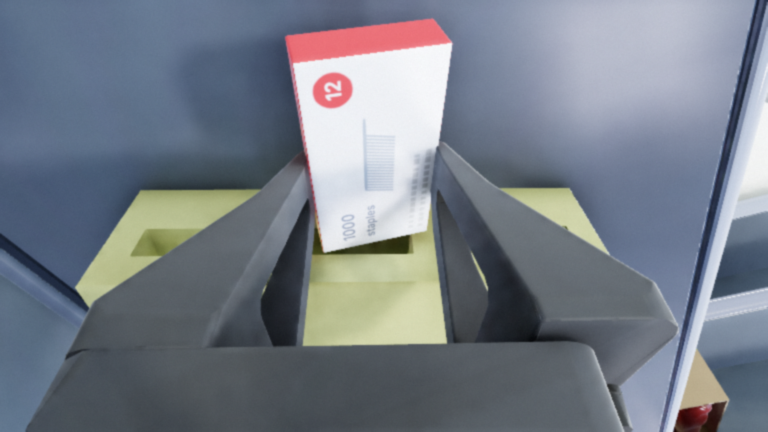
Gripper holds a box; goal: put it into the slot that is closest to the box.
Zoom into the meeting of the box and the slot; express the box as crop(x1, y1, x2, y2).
crop(150, 0, 520, 370)
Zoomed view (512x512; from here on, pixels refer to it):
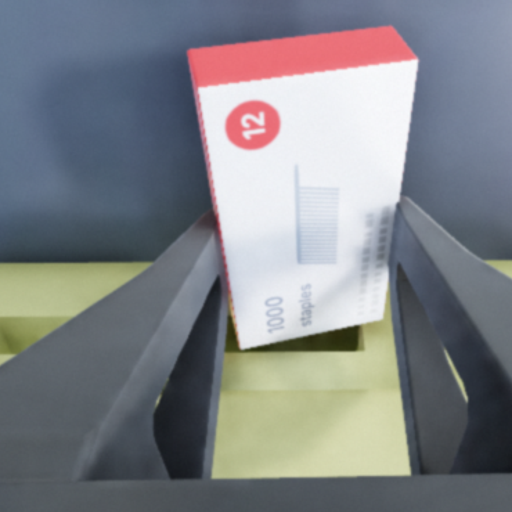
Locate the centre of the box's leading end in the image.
[306, 315]
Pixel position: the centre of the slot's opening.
[289, 332]
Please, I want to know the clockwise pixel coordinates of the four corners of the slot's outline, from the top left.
[218, 315], [360, 314], [365, 351], [212, 352]
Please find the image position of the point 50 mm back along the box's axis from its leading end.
[303, 144]
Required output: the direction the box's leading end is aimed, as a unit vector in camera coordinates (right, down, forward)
[-0.01, 0.66, 0.75]
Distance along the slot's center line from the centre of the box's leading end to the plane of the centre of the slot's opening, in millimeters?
4 mm
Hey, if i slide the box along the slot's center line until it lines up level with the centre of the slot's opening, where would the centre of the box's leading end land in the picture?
[306, 326]
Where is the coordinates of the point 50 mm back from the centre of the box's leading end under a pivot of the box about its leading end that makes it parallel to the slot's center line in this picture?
[306, 125]
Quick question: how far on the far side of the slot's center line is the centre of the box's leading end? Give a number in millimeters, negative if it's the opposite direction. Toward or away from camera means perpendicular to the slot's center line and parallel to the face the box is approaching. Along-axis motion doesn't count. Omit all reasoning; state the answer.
2
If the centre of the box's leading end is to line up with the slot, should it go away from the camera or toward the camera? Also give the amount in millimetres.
Toward, 2 mm
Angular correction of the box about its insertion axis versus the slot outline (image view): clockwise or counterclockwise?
clockwise
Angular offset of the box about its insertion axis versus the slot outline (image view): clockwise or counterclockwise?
counterclockwise
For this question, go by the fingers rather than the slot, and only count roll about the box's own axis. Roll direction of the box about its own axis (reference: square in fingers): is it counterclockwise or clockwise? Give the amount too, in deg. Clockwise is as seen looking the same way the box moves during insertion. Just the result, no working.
Counterclockwise, 14 deg
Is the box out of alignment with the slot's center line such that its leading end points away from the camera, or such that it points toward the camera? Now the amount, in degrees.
Away, 8 deg
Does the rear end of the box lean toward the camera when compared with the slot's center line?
Yes
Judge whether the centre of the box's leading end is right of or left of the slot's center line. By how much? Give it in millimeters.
Right, 4 mm
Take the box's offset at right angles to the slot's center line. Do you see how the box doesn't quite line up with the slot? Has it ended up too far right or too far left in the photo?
It's ended up too far right.
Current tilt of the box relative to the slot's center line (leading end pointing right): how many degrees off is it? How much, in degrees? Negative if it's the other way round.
1
